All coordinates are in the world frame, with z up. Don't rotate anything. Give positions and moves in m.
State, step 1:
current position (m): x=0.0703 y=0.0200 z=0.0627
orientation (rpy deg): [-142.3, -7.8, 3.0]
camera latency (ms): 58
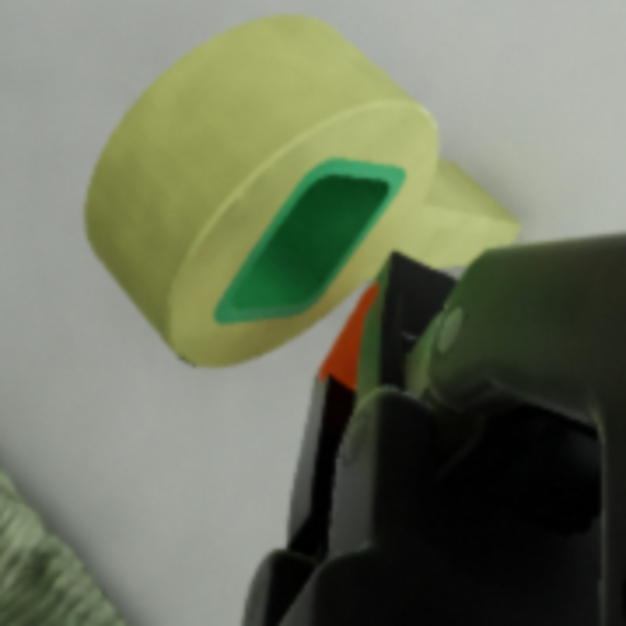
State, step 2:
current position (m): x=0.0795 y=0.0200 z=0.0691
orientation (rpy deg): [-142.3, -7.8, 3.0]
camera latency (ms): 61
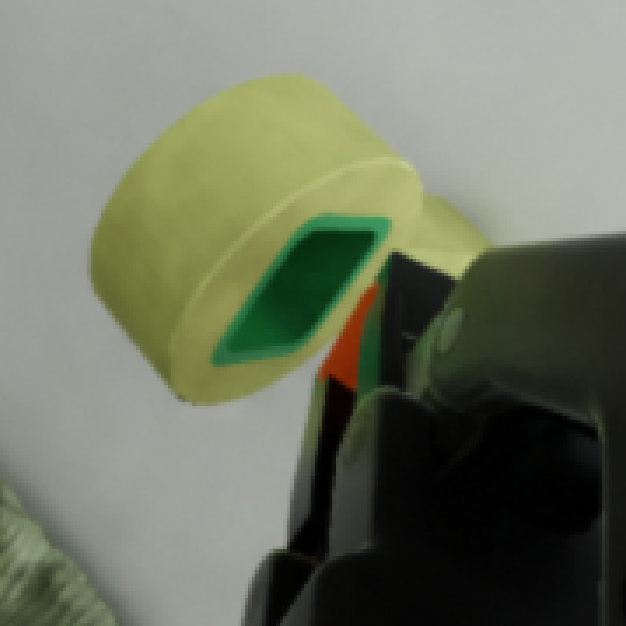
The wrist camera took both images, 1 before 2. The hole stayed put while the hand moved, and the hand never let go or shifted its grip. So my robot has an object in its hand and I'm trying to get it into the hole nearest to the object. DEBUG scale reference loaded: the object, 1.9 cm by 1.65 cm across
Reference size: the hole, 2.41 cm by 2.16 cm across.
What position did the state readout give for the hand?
x=0.0795 y=0.0200 z=0.0691
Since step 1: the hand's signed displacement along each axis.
x=0.0092 y=0.0000 z=0.0064
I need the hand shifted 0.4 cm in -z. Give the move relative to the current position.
x=0.0000 y=0.0000 z=-0.0040
